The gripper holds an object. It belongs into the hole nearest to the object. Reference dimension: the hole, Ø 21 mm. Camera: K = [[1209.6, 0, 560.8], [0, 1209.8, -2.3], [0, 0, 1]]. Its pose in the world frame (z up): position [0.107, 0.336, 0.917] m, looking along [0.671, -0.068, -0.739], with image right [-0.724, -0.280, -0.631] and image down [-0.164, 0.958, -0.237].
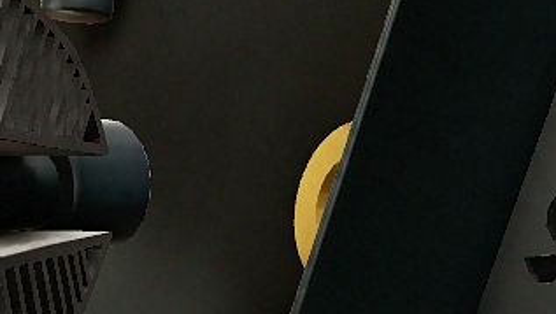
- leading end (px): [113, 183]
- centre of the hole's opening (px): [349, 205]
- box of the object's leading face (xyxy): [74, 120, 155, 246]
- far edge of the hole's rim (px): [316, 201]
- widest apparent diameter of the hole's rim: 105 px
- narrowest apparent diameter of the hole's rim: 68 px
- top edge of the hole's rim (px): [358, 153]
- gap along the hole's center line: 5.9 cm
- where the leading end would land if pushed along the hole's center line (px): [382, 220]
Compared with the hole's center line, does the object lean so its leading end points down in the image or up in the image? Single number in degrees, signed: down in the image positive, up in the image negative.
-10
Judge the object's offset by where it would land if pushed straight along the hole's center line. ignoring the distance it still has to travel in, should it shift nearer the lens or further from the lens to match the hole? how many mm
further from the lens, 11 mm
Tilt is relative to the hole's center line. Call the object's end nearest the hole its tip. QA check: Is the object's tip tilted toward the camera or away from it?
The tip is tilted 8° away from the camera.
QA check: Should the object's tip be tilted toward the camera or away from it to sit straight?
The tip should be tilted 8° toward the camera.
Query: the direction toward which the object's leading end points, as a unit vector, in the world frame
[0.17, -0.15, -0.97]
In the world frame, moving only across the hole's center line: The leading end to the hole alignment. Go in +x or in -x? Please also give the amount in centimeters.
+x, 1.1 cm
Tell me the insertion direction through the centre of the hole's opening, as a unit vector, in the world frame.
[0.00, 0.00, -1.00]
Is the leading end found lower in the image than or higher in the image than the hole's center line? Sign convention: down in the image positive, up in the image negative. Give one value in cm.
0.2
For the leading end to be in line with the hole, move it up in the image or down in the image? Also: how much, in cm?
up, 0.2 cm
